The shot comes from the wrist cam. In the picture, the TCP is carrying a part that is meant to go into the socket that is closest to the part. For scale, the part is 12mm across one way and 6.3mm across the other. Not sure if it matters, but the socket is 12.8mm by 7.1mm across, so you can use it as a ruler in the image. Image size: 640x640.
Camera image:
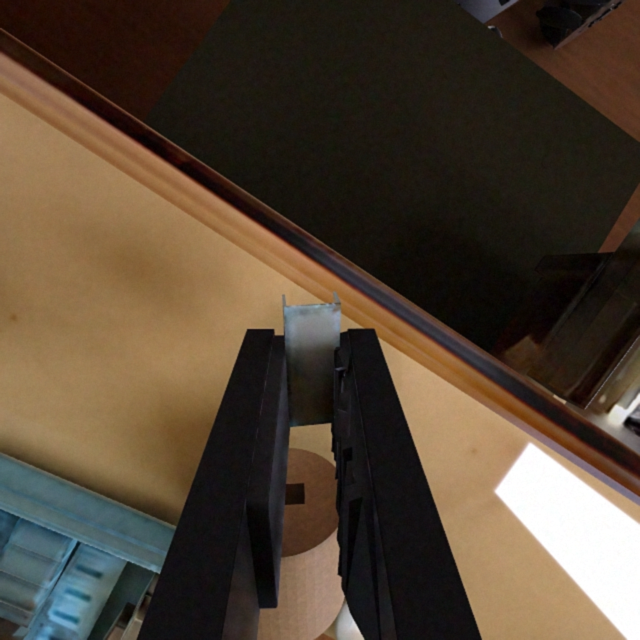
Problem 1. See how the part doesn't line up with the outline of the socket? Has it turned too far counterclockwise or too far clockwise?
counterclockwise

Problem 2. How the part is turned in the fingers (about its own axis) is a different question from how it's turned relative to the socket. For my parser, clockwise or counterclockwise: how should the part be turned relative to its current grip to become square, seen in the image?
clockwise

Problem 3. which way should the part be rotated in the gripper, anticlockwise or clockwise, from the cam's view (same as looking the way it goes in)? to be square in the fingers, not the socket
clockwise

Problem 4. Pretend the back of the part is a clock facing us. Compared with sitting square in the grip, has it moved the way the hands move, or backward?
It has moved backward, 7°.

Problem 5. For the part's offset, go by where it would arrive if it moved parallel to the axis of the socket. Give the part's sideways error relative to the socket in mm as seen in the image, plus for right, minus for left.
+8.9 mm

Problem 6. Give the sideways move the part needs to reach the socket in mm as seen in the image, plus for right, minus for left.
-8.9 mm

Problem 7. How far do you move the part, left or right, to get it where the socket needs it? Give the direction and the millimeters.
8.9 mm left

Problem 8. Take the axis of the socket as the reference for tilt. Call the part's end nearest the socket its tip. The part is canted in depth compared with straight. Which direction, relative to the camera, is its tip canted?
Away from the camera

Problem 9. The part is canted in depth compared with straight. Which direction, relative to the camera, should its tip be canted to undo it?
Toward the camera

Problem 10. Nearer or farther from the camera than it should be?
farther

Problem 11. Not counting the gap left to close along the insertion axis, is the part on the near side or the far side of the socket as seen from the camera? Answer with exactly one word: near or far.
far
